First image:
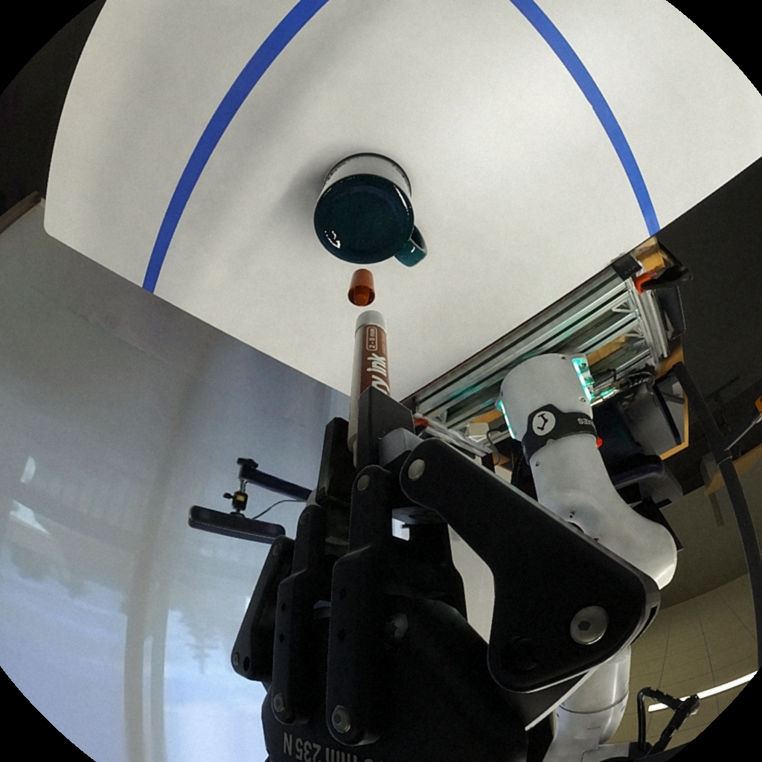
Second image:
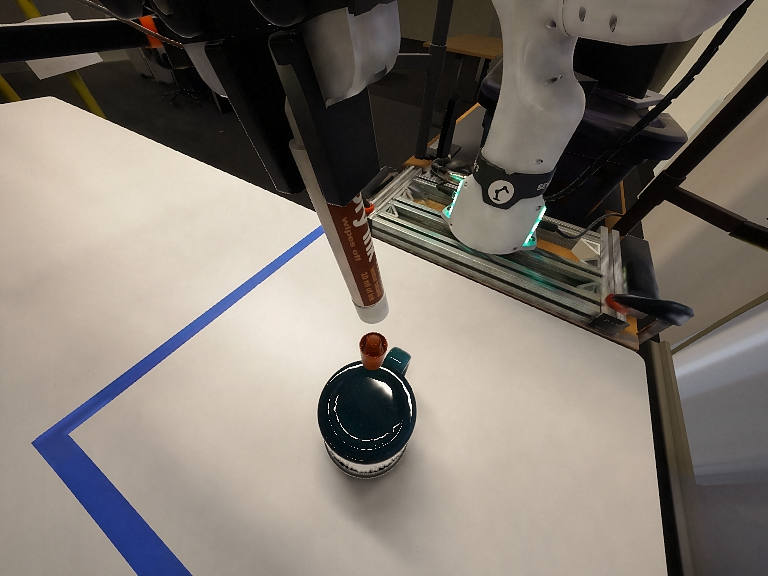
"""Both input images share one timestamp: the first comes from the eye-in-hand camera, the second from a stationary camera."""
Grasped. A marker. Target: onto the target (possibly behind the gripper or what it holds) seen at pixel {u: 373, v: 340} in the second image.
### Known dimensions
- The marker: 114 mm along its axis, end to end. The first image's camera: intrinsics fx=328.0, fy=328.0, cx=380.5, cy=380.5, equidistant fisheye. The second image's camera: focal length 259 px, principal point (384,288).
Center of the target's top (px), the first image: (361,301)
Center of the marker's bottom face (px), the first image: (371,323)
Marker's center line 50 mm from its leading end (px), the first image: (370,375)
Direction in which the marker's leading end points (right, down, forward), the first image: [-0.02, -0.62, 0.78]
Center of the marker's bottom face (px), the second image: (373,310)
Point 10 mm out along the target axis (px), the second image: (374,331)
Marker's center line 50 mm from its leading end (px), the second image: (352,244)
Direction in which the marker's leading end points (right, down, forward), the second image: [0.15, 0.62, 0.77]
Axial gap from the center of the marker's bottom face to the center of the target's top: 22.0 mm
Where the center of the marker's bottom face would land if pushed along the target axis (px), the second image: (372,330)
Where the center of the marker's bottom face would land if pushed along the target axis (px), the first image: (371,301)

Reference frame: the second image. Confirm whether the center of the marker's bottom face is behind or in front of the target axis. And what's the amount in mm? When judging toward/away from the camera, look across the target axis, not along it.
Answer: Behind, 6.6 mm

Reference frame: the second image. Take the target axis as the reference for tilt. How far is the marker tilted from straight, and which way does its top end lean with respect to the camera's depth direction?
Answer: 2 degrees, top end toward the camera

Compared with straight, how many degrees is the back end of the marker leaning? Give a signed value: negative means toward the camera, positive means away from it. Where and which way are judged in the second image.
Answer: -2°

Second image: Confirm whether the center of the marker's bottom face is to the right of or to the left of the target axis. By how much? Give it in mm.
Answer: Left, 1.6 mm

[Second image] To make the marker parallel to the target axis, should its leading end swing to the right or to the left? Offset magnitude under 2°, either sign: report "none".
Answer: Left

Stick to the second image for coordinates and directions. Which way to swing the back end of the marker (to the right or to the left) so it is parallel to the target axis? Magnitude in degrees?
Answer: Right, 13°
